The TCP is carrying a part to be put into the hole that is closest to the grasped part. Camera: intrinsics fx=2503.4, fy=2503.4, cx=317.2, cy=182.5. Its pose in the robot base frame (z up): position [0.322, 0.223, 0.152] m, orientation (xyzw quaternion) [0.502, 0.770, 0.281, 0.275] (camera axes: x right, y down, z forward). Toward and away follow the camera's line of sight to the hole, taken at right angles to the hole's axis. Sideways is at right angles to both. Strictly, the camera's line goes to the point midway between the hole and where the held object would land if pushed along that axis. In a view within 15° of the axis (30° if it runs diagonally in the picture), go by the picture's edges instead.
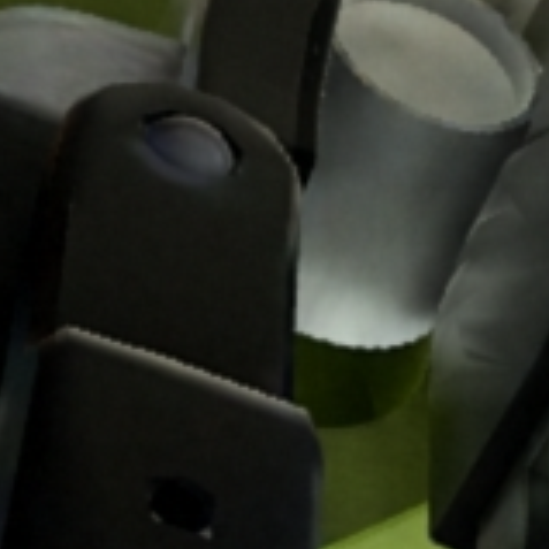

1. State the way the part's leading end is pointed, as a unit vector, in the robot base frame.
[0.99, -0.01, 0.12]

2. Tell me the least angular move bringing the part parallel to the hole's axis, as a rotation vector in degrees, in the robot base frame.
[0, 7, 1]

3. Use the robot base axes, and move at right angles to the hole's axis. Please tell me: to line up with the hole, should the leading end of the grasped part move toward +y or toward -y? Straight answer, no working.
+y

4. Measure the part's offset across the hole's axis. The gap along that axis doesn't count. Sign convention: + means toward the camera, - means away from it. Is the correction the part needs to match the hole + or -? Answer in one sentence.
The correction is -.

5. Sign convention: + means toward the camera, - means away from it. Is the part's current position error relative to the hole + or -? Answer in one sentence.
The error is +.

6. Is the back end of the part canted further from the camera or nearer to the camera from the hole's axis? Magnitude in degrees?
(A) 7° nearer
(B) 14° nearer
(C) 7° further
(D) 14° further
C

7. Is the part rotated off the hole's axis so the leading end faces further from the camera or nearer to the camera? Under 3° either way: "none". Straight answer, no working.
Nearer

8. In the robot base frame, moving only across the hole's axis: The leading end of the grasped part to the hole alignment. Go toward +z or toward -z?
-z

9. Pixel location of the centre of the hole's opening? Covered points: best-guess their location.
[293, 305]

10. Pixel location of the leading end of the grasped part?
[321, 249]

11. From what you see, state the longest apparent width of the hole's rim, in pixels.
298

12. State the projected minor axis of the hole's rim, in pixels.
217

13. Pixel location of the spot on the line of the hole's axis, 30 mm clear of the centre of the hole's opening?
[463, 11]

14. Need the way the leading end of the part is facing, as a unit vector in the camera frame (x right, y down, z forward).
[-0.37, 0.70, 0.62]

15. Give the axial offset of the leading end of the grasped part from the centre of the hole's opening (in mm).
8.9

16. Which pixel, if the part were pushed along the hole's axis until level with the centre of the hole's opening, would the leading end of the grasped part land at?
[275, 328]

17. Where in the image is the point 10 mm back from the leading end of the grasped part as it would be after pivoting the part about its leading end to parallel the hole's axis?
[377, 152]
